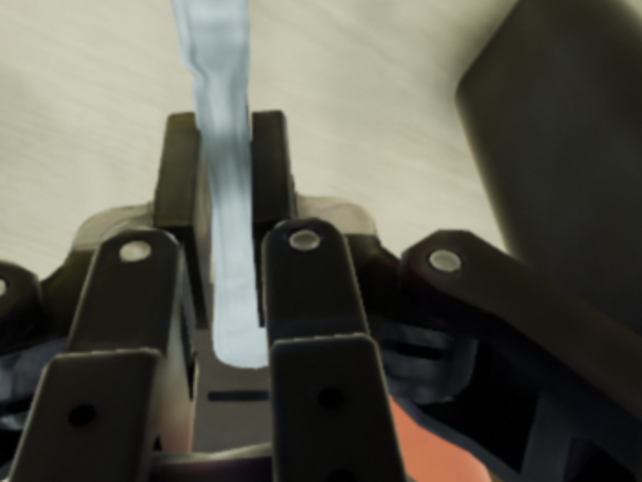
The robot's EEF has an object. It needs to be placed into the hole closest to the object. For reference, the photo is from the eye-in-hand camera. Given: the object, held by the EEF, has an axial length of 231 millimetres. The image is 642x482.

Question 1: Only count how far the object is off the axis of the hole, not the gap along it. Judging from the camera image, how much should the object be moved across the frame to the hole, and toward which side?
2.5 mm toward the left
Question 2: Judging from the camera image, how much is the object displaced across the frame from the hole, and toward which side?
2.5 mm toward the right
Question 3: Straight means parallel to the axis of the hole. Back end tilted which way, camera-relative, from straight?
Toward the camera.
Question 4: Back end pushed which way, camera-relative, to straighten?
Away from the camera.
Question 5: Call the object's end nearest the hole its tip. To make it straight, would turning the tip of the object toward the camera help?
Yes
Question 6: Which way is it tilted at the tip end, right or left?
right
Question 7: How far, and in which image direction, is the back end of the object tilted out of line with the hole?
8° to the left
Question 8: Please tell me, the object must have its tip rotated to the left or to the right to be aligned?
To the left.
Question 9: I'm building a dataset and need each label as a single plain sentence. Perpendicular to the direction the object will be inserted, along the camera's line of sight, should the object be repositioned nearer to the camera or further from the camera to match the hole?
It should be repositioned further from the camera.
